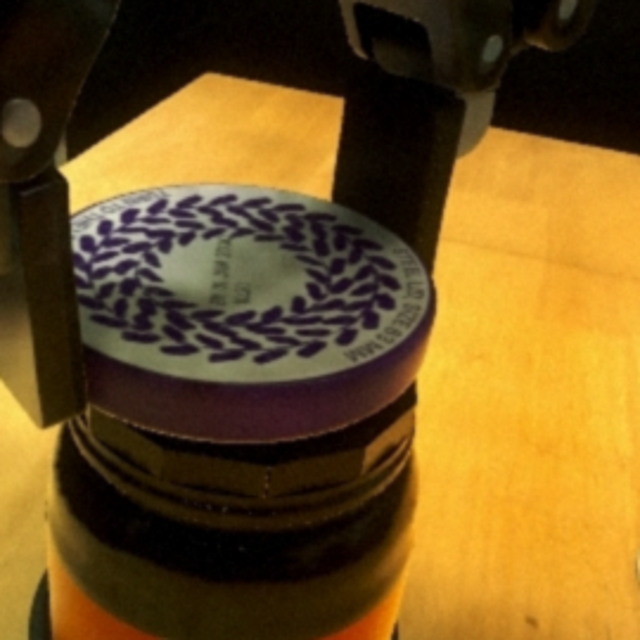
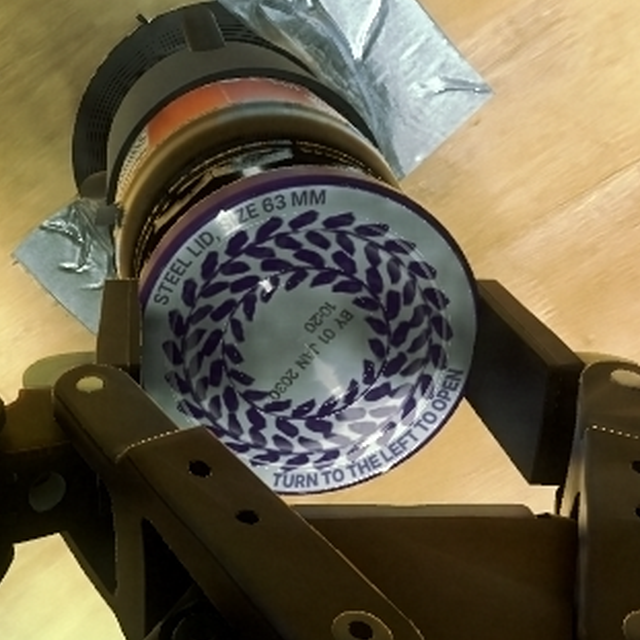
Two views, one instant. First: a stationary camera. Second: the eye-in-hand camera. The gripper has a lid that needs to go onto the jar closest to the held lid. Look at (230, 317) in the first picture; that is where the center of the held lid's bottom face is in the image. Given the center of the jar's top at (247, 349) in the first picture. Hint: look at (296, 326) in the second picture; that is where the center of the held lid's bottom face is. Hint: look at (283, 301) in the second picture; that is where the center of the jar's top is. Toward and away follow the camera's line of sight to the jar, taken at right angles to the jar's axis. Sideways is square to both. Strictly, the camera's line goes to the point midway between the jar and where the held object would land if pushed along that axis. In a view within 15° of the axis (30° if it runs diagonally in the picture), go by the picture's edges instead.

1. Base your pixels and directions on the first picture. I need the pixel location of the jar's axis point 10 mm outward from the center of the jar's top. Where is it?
(252, 299)
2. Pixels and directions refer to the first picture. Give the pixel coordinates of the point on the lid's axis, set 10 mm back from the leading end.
(234, 265)
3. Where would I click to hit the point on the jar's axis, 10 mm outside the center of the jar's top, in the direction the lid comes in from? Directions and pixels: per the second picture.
(292, 321)
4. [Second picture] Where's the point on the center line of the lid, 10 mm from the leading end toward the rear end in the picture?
(307, 348)
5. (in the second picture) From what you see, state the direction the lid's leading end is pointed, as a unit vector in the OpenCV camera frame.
[-0.01, -0.32, 0.95]
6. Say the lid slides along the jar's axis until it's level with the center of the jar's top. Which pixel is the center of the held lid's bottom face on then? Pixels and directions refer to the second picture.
(291, 314)
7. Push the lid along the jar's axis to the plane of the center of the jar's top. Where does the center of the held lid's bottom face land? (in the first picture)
(228, 343)
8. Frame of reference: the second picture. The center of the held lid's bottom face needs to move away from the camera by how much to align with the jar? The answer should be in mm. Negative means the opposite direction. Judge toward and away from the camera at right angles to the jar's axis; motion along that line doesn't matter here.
-4
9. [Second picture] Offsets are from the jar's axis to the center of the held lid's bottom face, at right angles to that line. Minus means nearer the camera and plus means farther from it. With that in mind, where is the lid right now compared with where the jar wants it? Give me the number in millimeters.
+4 mm
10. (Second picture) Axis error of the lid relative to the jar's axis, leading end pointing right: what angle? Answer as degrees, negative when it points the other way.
-1
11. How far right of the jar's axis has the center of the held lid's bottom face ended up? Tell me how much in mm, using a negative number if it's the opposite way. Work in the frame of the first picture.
-3
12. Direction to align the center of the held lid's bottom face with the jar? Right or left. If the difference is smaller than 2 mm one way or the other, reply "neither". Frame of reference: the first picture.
right
